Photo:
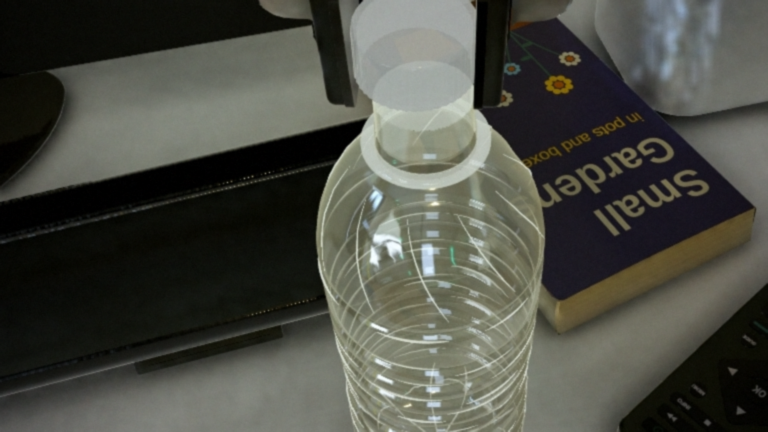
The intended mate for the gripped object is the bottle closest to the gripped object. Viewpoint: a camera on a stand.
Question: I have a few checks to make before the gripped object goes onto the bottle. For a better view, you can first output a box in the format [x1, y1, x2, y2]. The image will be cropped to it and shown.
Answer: [330, 0, 520, 190]
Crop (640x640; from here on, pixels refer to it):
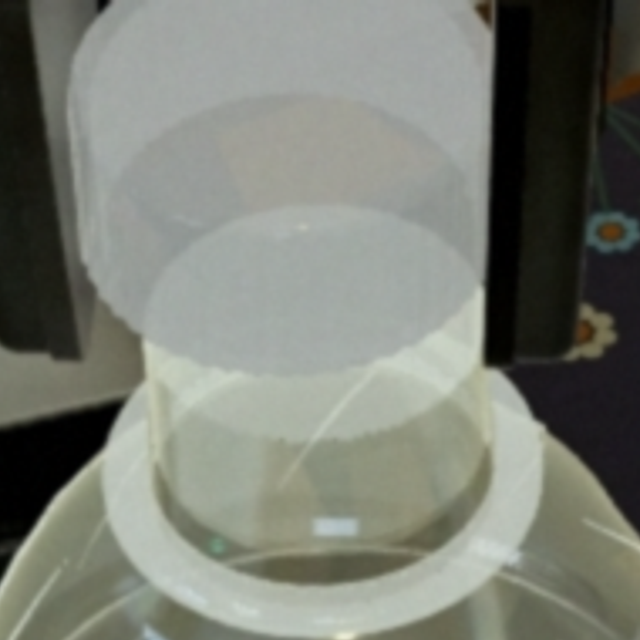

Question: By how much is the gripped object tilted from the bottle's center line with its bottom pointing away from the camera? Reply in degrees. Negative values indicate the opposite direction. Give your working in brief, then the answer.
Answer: If it were straight, the gripped object would be seen about 49° from end-on
It's seen about 45° from end-on
Its rear end leans 49 - 45 = 4° towards the camera, so its bottom points away from the camera
Final answer: +4

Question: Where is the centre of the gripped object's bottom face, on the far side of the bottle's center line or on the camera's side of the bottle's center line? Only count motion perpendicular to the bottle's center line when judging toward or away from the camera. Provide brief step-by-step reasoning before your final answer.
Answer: Bottom at (288, 221), bottle at (314, 318)
Gap along the axis ≈ 4.6 mm
Pushed straight on, it lands at (291, 271)
Its miss has a component of 47.7 px away from the camera
Scale that way ≈ 9.82 px/mm
Offset = 47.7 / 9.82 = 4.9 mm
Final answer: Far side
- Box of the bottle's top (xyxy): [142, 203, 488, 441]
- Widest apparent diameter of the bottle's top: 347 px
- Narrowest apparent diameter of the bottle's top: 238 px
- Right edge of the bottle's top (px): (490, 308)
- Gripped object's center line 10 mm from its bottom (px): (285, 112)
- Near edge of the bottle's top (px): (321, 442)
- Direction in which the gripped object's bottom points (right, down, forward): [0.05, 0.58, 0.81]
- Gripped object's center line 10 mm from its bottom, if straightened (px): (282, 106)
